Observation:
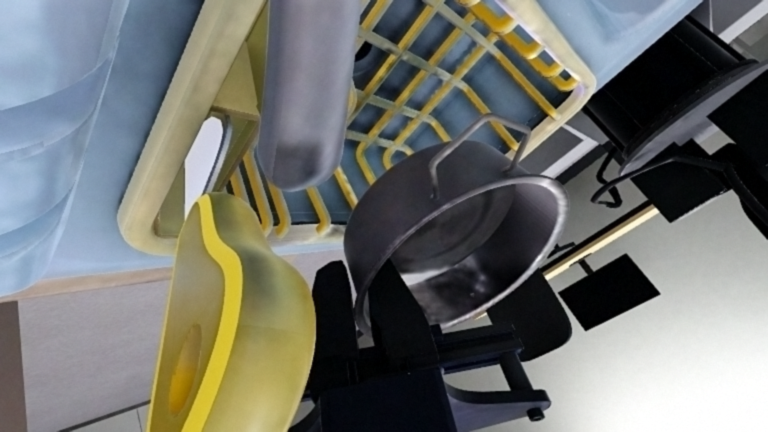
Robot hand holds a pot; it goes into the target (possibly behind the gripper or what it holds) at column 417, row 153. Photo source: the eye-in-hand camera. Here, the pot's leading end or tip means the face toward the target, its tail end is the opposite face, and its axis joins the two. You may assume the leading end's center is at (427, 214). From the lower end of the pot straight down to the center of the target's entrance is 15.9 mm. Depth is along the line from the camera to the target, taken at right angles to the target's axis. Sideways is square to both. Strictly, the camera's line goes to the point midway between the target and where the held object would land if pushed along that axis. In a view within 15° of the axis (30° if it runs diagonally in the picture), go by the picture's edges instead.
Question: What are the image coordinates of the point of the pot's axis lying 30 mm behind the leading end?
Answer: (461, 262)
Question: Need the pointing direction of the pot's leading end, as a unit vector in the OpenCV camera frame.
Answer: [-0.40, -0.68, 0.62]
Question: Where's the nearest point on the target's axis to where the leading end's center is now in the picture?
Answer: (437, 182)
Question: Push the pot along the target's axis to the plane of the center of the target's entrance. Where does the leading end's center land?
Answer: (410, 187)
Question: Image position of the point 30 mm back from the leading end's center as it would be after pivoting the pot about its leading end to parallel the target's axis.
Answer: (462, 269)
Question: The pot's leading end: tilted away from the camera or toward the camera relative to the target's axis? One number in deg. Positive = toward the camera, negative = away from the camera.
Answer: -15.5
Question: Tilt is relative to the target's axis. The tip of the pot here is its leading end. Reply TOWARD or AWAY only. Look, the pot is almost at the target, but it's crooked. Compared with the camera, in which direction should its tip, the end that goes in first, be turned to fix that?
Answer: TOWARD
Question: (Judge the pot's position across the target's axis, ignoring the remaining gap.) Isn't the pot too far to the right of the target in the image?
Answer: No
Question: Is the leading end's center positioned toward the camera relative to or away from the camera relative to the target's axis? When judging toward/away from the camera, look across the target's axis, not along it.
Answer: Away
